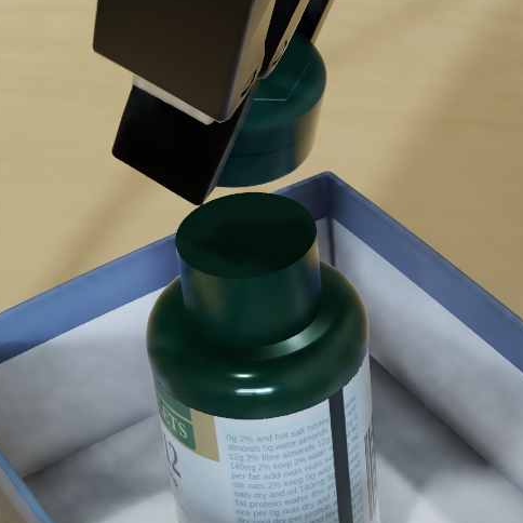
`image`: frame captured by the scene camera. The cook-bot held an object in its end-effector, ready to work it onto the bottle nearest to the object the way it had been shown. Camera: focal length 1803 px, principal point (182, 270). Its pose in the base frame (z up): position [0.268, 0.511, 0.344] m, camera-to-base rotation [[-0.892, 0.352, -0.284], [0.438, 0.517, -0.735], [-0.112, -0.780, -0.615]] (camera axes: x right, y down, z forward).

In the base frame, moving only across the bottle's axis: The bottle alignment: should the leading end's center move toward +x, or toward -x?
-x

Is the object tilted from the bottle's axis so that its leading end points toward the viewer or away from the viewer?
away

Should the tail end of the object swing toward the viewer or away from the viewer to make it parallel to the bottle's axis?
away

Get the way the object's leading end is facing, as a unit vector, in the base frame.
[0.13, -0.18, -0.98]

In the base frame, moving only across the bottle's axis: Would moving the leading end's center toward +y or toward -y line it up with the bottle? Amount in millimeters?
+y, 4 mm

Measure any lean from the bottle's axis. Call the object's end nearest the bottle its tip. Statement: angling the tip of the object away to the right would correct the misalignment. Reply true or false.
true

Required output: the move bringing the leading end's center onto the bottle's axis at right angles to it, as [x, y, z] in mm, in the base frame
[-0.7, 4.0, 0.0]

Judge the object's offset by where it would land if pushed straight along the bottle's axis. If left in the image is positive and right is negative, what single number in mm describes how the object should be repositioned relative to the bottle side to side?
-2 mm

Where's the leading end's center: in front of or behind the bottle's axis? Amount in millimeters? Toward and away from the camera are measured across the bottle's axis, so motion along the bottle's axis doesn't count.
behind, 3 mm

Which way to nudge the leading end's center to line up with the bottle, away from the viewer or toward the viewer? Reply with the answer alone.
toward

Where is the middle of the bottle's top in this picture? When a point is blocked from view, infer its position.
(245, 234)

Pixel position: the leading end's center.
(222, 127)

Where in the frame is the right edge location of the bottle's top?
(316, 225)

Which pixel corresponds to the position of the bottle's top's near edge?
(250, 278)

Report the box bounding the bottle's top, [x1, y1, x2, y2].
[175, 191, 316, 278]

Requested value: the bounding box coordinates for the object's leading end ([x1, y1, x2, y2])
[129, 69, 315, 189]

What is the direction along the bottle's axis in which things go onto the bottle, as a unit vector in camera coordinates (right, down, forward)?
[0.11, 0.78, 0.62]

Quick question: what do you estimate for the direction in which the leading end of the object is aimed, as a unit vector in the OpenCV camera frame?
[-0.08, 0.71, 0.70]

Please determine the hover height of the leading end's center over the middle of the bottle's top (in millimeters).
26 mm

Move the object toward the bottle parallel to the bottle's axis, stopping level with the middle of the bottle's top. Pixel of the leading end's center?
(234, 225)
